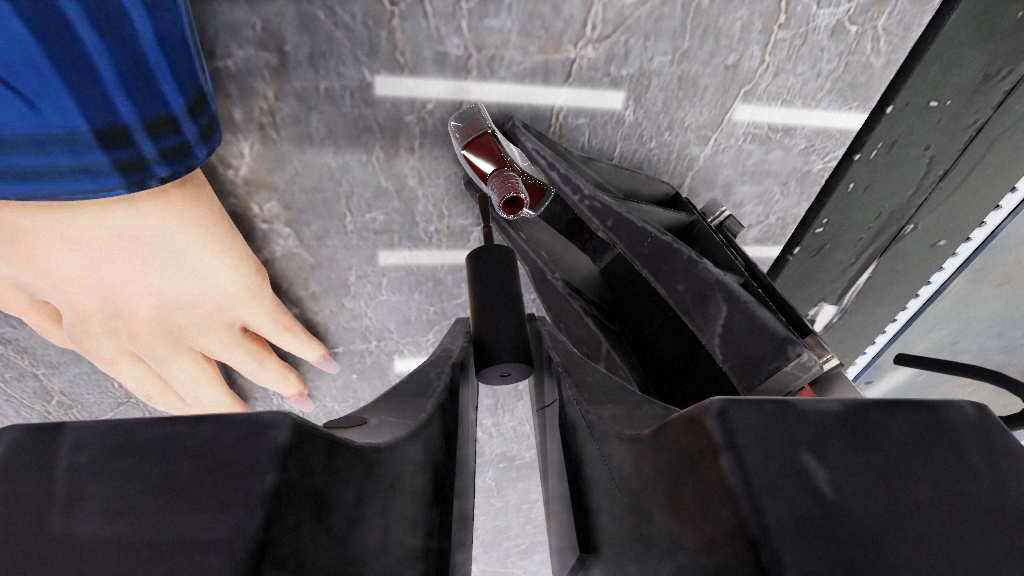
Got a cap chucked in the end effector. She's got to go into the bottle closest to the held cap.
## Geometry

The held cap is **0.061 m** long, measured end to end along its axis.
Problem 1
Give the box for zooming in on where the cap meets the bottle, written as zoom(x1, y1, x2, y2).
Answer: zoom(400, 160, 570, 330)
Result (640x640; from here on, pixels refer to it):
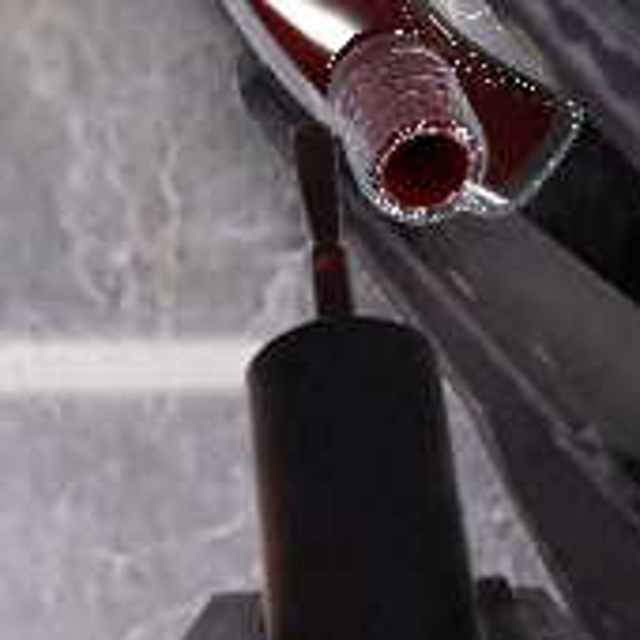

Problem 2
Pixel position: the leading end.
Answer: [311, 130]

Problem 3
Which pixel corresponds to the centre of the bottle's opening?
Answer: [426, 171]

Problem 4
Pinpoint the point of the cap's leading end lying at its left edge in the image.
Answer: [288, 135]

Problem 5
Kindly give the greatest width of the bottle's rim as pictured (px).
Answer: 85

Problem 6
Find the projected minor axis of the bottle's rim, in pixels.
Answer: 69

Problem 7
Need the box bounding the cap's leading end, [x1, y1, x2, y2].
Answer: [288, 114, 334, 146]

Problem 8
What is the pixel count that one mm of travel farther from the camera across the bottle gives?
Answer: 9.5

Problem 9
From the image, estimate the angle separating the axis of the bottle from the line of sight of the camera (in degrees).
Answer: 35

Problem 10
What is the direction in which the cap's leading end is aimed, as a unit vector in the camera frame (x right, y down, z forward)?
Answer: [-0.12, -0.85, 0.52]

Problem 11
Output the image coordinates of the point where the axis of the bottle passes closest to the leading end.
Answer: [429, 179]

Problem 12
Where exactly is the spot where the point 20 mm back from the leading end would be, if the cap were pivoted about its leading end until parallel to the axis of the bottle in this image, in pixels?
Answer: [352, 268]

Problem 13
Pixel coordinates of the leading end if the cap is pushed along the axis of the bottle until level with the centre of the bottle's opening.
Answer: [308, 122]

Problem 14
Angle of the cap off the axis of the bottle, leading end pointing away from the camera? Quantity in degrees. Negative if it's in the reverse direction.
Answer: -14

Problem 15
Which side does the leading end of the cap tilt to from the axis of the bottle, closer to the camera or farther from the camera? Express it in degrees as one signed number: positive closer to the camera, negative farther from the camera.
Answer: 14

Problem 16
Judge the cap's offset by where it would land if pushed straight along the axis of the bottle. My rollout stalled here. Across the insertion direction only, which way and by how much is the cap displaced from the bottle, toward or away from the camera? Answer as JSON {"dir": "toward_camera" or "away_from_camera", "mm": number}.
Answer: {"dir": "toward_camera", "mm": 8.5}

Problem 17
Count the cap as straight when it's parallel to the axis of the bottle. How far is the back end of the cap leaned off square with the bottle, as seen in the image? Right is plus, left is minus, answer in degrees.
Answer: -8°

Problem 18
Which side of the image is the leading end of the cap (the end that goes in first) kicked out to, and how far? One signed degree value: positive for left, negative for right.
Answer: -8°
